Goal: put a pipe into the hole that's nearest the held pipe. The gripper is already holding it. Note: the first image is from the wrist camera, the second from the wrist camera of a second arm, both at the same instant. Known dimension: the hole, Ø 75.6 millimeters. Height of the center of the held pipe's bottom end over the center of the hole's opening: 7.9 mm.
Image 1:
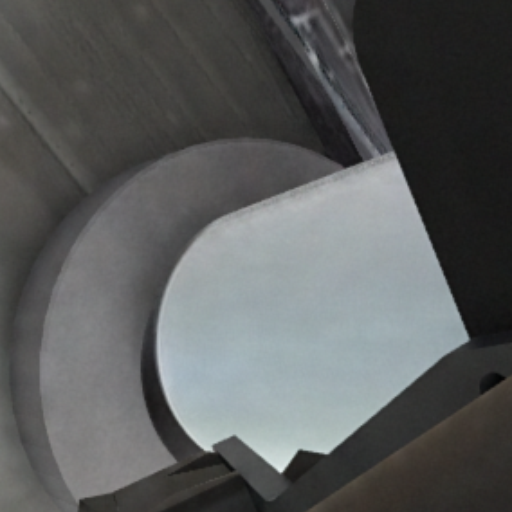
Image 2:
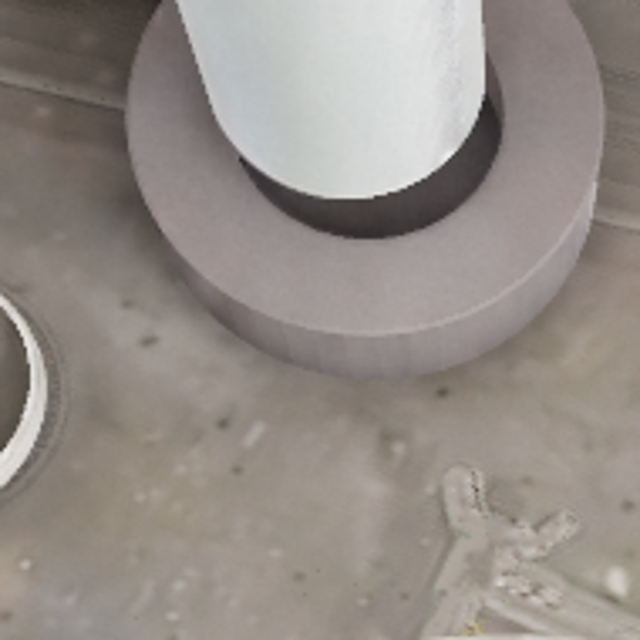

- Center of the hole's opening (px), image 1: [262, 359]
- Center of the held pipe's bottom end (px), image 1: [271, 336]
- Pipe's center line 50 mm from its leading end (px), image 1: [369, 321]
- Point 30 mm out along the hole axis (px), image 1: [314, 362]
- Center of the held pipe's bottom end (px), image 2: [347, 77]
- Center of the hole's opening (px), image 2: [367, 110]
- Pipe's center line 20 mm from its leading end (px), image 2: [338, 25]
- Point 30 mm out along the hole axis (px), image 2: [359, 42]
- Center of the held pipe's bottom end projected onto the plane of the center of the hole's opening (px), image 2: [350, 94]
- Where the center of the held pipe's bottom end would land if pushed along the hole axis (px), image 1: [259, 336]

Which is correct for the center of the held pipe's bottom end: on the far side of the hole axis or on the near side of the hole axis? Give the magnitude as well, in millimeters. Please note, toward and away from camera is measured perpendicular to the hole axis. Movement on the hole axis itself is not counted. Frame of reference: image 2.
Far side, 5 mm

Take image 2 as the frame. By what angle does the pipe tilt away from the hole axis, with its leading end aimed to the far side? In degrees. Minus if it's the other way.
-5

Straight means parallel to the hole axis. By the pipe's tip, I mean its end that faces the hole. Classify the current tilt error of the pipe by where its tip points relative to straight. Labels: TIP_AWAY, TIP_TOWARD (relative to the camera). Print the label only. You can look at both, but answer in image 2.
TIP_TOWARD

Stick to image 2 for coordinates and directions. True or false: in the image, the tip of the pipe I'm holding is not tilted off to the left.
True

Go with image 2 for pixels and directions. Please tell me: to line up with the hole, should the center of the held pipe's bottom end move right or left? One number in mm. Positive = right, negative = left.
4

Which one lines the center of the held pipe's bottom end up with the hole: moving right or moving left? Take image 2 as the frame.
Right
